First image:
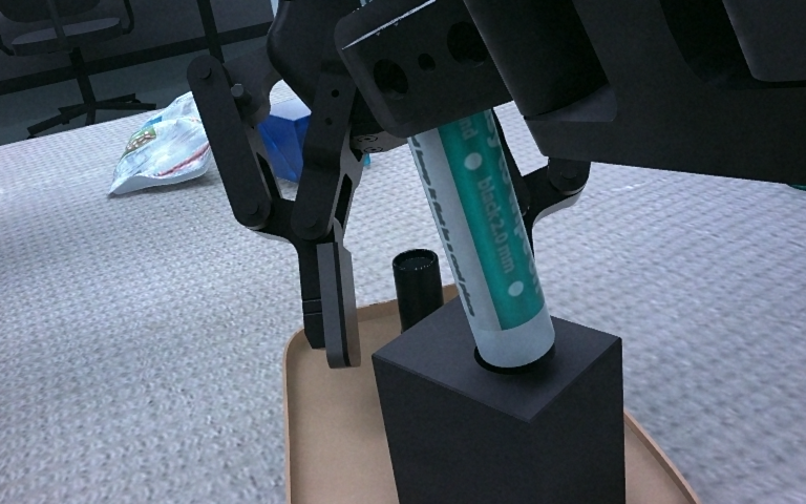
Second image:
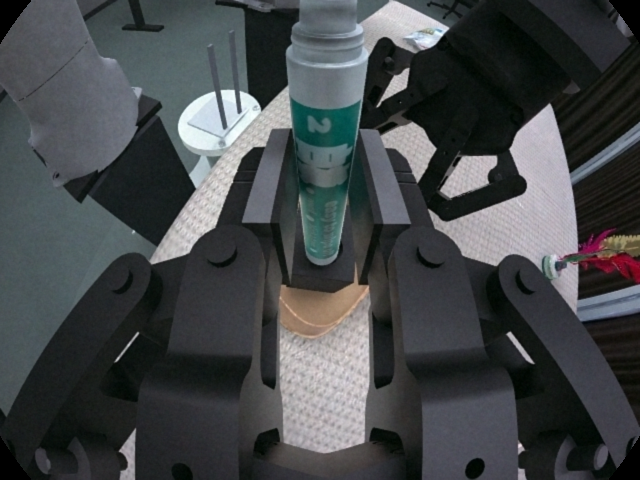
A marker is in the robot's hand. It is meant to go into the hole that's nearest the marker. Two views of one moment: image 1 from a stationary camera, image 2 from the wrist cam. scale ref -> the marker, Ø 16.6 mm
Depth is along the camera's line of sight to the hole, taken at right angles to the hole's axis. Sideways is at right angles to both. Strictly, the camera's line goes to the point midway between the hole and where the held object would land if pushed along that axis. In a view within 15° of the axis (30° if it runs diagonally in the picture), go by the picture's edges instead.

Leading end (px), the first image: (516, 343)
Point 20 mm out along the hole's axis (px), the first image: (507, 271)
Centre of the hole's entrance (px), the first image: (514, 350)
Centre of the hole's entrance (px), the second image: (326, 247)
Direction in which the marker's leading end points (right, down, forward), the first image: [0.31, 0.83, 0.46]
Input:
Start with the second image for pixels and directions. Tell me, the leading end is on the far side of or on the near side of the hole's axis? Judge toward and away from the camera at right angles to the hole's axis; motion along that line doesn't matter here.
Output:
Near side
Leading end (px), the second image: (321, 250)
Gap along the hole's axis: 4.9 mm
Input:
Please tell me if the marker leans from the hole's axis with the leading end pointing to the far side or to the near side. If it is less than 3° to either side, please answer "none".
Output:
none
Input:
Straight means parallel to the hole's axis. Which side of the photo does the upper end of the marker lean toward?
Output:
The left.
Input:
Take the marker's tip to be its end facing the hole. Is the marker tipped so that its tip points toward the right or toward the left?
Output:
Its tip points toward the right.
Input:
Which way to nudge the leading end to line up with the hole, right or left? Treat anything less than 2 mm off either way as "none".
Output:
none
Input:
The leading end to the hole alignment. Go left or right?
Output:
Right
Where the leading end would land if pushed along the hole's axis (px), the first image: (518, 361)
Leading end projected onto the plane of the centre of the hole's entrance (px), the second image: (320, 252)
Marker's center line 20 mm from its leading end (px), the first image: (493, 266)
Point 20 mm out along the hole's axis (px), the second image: (334, 235)
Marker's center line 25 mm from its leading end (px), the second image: (322, 228)
